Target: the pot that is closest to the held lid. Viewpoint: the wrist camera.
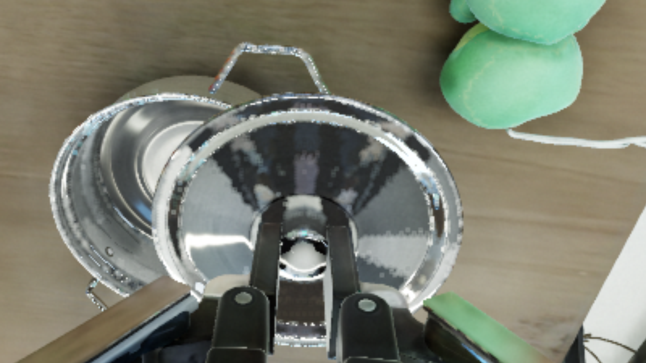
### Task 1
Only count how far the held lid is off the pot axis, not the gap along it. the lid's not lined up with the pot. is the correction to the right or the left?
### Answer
to the left
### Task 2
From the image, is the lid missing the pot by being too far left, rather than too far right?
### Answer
No
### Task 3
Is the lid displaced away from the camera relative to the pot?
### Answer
No
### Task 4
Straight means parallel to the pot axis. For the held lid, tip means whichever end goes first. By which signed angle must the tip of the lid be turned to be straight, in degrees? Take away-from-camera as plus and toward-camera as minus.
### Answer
-3.2°
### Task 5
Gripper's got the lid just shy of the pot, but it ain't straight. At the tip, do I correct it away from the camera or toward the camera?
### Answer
Toward
